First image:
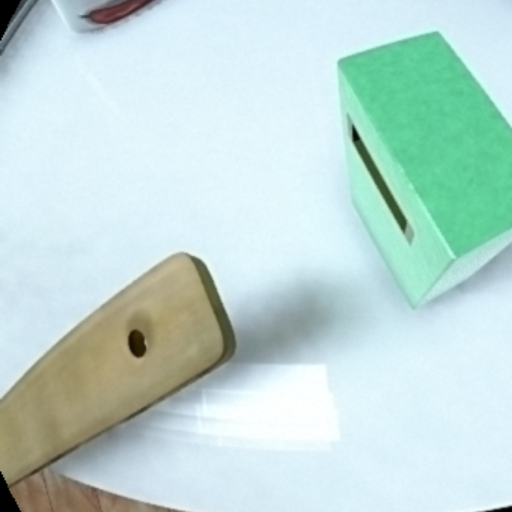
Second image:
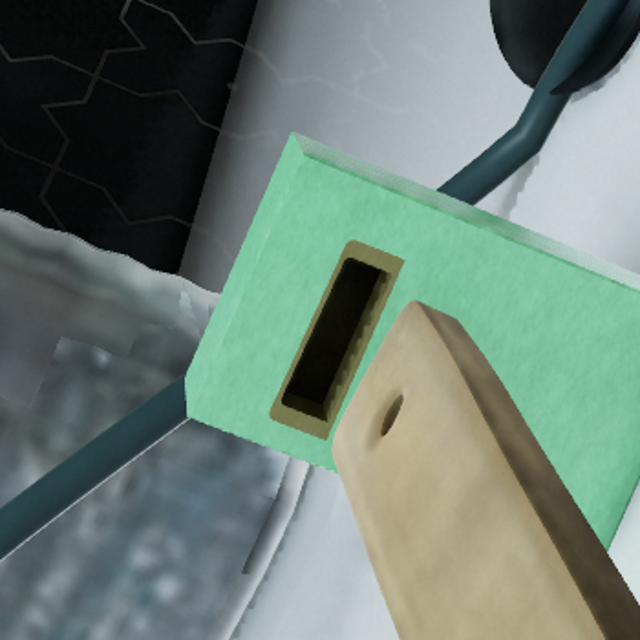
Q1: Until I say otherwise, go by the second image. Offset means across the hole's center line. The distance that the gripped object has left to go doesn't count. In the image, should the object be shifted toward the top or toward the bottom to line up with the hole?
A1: Toward the bottom

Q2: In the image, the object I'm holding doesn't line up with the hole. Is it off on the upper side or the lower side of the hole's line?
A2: upper

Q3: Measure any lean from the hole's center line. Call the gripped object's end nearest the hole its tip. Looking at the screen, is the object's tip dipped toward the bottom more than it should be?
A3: No

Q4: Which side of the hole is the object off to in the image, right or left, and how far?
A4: Right, 3 mm

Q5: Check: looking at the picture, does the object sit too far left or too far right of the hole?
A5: Too far right

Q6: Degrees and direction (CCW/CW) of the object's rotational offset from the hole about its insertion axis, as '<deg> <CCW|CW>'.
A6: 4 CW

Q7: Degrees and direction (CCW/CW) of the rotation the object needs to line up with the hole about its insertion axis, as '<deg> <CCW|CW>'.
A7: 4 CCW

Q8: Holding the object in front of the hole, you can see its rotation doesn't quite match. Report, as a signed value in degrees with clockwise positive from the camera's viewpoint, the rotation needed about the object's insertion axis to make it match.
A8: -4 degrees
